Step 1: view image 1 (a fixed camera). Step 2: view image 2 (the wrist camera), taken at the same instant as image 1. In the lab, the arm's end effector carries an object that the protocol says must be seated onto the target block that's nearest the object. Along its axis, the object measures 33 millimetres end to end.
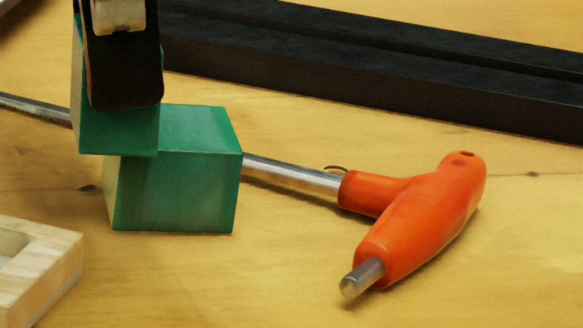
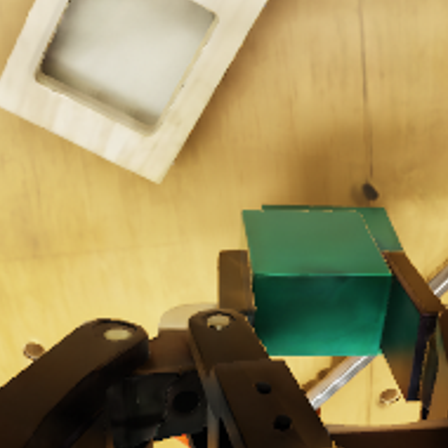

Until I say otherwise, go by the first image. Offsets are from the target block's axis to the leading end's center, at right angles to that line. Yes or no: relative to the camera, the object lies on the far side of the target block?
No
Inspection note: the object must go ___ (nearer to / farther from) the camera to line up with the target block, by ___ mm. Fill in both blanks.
Farther from, 14.9 mm
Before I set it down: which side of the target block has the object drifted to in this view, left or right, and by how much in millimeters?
Left, 18.8 millimeters
